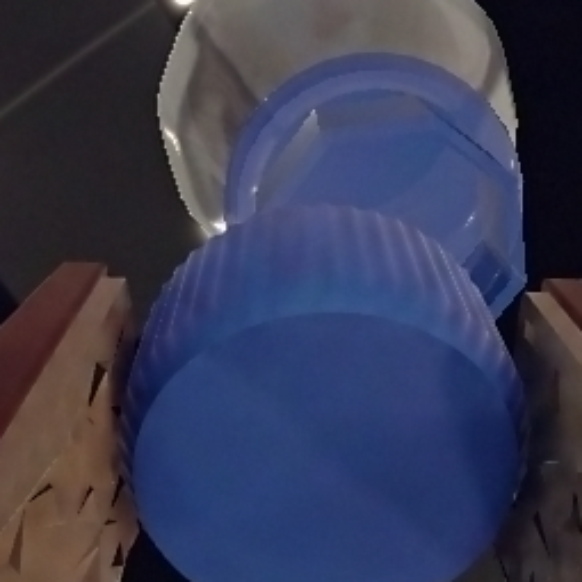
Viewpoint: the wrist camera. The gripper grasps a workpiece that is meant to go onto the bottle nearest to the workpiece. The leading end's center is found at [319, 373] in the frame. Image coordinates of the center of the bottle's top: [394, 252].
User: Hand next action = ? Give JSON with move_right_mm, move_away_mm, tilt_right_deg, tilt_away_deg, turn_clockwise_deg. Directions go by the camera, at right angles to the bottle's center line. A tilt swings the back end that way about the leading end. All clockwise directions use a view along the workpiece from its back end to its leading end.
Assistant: {"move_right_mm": 8.6, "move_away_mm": -7.3, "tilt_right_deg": 1, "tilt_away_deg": -4, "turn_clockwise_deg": 0}
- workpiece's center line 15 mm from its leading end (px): [326, 479]
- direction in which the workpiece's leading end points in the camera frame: [0.02, -0.43, 0.90]
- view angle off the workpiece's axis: 29.9°
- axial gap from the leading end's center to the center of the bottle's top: 5.5 mm
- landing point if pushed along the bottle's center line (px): [316, 346]
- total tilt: 3.8°
